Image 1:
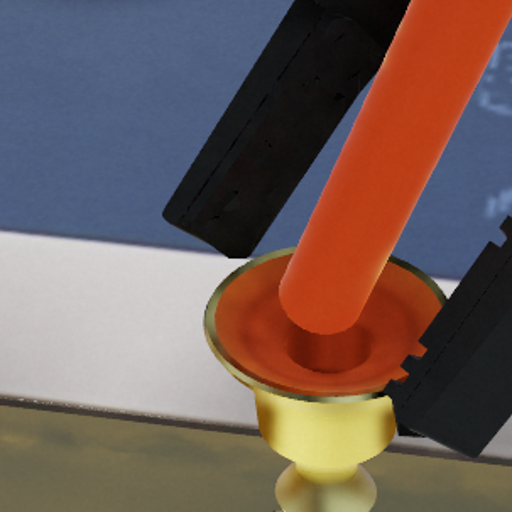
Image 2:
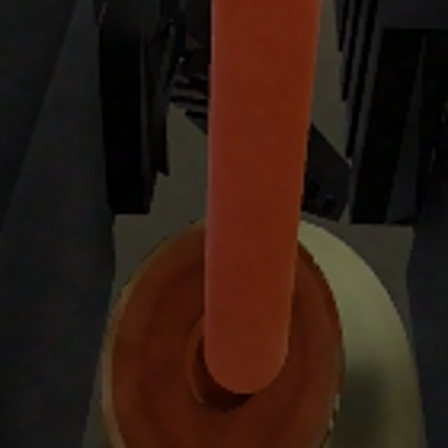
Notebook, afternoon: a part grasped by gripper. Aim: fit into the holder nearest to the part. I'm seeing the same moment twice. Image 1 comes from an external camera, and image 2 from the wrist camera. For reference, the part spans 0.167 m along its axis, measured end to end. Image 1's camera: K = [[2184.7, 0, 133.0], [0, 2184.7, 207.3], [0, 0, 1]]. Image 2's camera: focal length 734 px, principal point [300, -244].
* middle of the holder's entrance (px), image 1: [329, 317]
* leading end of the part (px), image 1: [317, 303]
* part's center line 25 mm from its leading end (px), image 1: [373, 188]
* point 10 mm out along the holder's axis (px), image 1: [330, 259]
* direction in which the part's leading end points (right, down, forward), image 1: [-0.23, 0.62, 0.75]
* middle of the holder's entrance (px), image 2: [222, 351]
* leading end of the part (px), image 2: [245, 347]
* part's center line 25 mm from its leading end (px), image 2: [252, 232]
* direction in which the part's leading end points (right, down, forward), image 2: [-0.07, 0.91, 0.41]
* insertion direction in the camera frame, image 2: [0.04, 0.71, 0.70]
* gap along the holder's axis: 5.0 mm
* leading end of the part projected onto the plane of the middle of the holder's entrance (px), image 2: [248, 352]
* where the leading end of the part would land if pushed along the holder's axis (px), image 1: [317, 332]
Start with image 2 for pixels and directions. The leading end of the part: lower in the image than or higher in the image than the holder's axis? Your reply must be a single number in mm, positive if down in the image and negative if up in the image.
0.2
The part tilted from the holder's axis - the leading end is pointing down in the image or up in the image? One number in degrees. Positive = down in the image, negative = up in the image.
20
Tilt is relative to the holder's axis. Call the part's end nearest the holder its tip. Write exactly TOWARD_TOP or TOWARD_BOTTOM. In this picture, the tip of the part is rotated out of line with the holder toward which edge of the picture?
TOWARD_BOTTOM
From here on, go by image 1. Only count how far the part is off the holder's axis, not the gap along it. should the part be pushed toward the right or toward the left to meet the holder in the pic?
toward the right
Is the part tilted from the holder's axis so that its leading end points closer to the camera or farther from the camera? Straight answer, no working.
farther
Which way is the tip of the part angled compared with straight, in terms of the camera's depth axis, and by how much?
Away from the camera, 14°
